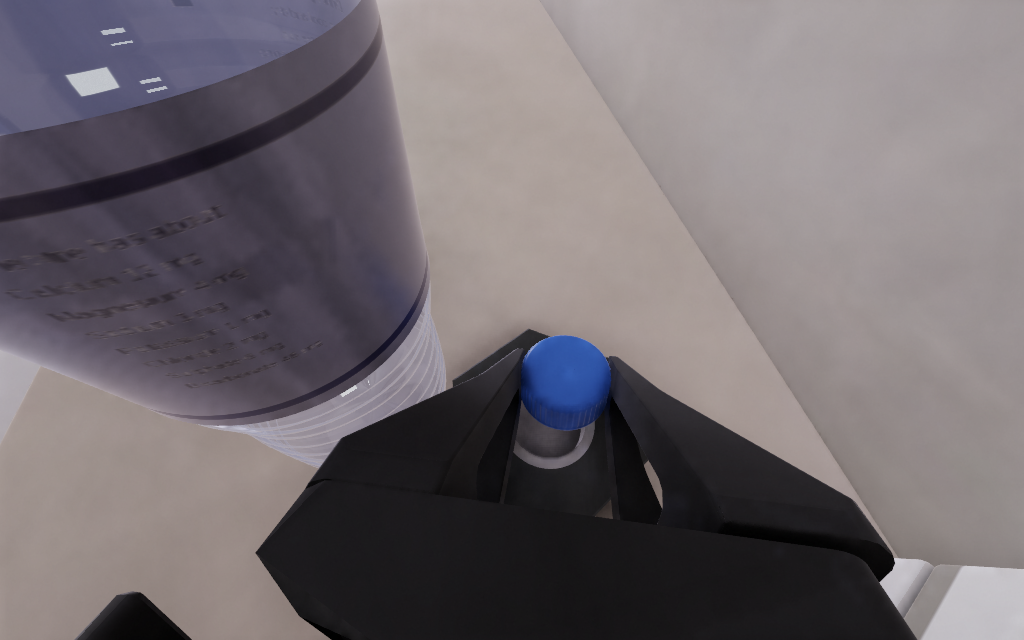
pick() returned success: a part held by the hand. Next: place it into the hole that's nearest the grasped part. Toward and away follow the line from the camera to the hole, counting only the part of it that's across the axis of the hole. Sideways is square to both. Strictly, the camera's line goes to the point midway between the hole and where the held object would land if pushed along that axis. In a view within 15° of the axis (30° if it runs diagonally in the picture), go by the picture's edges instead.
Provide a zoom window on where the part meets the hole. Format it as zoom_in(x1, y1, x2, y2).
zoom_in(480, 320, 650, 490)
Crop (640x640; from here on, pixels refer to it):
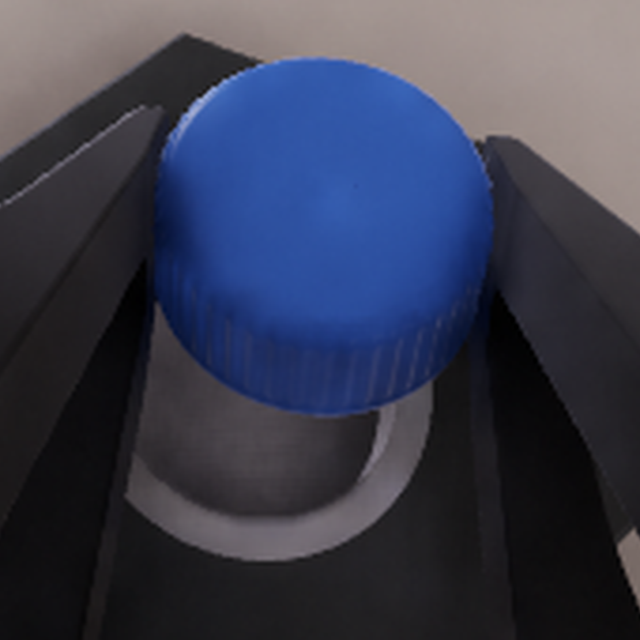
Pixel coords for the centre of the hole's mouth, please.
(253, 367)
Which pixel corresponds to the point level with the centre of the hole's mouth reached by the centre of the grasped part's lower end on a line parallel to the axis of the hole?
(273, 335)
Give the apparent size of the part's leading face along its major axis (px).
330 px
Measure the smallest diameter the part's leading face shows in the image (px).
288 px
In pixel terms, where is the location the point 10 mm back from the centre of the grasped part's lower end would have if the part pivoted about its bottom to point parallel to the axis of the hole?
(336, 218)
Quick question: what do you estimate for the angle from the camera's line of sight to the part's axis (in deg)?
29°
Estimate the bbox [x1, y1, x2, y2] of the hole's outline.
[109, 231, 397, 520]
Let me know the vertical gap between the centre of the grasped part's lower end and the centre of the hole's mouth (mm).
22.0 mm
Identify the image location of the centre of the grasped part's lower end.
(313, 260)
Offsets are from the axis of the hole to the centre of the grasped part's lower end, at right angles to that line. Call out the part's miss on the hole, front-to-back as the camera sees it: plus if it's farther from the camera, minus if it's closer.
+4.1 mm
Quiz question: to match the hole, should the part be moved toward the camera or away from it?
Toward it
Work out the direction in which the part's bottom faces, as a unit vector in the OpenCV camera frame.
[0.05, 0.63, 0.77]
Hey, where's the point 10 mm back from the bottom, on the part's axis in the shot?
(320, 204)
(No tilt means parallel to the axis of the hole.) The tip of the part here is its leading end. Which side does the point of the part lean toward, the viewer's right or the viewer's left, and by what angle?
The viewer's right, 10°
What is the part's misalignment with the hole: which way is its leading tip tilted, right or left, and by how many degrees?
Right, 10 degrees
